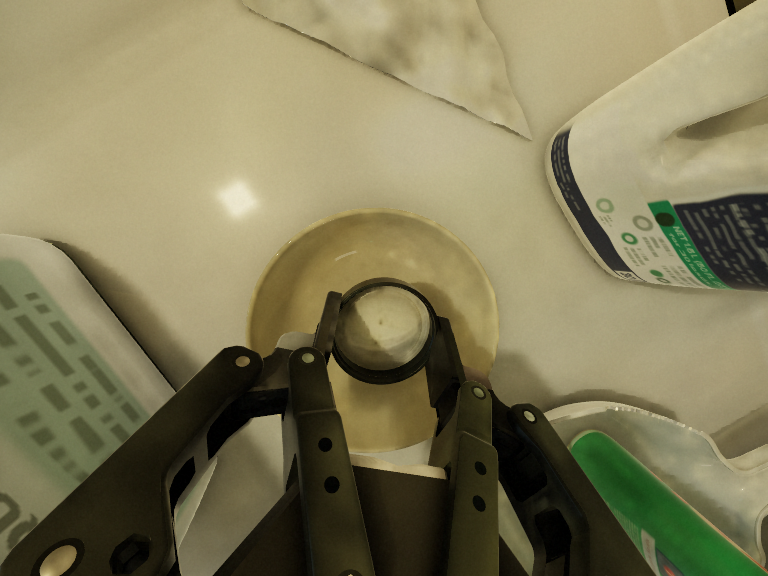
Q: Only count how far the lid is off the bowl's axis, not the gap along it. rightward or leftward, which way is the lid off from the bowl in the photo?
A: rightward

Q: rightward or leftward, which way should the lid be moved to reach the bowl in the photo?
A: leftward

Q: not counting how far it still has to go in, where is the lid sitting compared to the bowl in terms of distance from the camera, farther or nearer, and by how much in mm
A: nearer, 12.8 mm

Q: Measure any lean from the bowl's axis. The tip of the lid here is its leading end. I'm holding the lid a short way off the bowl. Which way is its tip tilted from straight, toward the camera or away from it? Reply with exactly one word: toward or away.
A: toward
